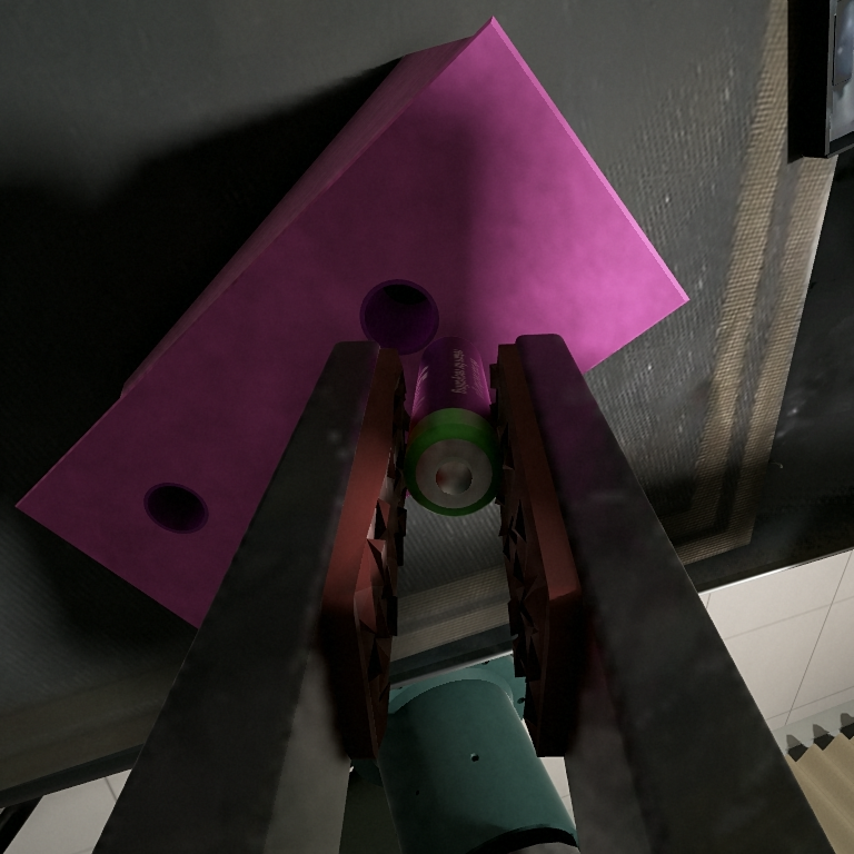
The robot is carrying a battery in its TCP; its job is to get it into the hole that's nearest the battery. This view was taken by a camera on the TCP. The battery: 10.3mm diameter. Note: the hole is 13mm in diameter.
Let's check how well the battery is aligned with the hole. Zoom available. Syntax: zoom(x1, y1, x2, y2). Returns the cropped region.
zoom(290, 240, 620, 570)
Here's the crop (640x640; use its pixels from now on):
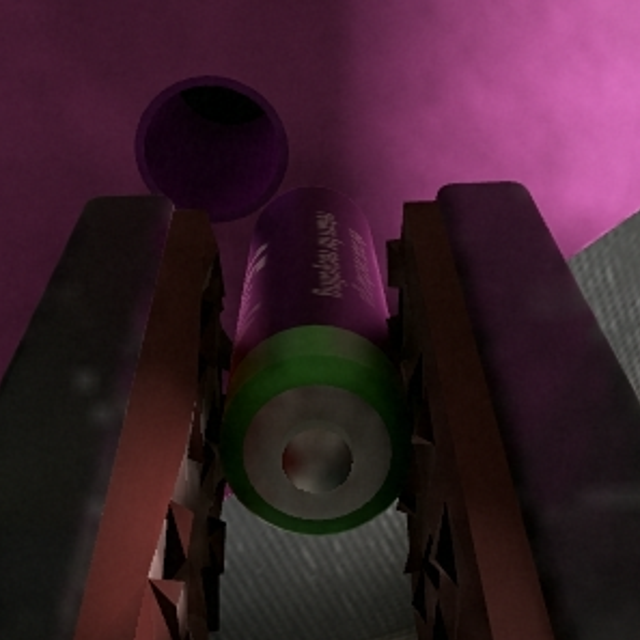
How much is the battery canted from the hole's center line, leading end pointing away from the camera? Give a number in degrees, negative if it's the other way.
10
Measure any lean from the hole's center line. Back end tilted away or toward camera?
toward
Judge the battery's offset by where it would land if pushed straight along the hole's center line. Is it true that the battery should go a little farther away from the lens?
No
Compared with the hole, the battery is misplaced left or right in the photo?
Right
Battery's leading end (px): (311, 242)
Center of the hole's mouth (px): (211, 151)
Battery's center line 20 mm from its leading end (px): (313, 314)
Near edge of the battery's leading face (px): (319, 184)
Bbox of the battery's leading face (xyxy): [252, 184, 370, 299]
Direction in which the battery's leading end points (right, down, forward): [0.03, -0.35, 0.94]
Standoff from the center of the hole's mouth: 14.2 mm
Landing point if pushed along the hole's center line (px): (312, 181)
